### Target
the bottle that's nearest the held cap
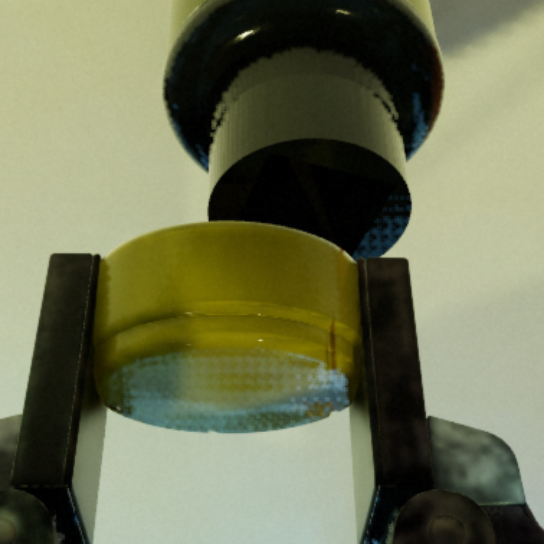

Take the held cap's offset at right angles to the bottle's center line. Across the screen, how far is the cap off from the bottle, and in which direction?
12.6 mm to the left

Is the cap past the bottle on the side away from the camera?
No

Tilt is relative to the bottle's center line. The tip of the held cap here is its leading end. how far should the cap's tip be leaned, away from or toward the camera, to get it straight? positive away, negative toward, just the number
+13°

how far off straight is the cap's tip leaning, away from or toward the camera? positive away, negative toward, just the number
-13°

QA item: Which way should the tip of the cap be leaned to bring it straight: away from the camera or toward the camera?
The tip should be leaned 13° away from the camera.
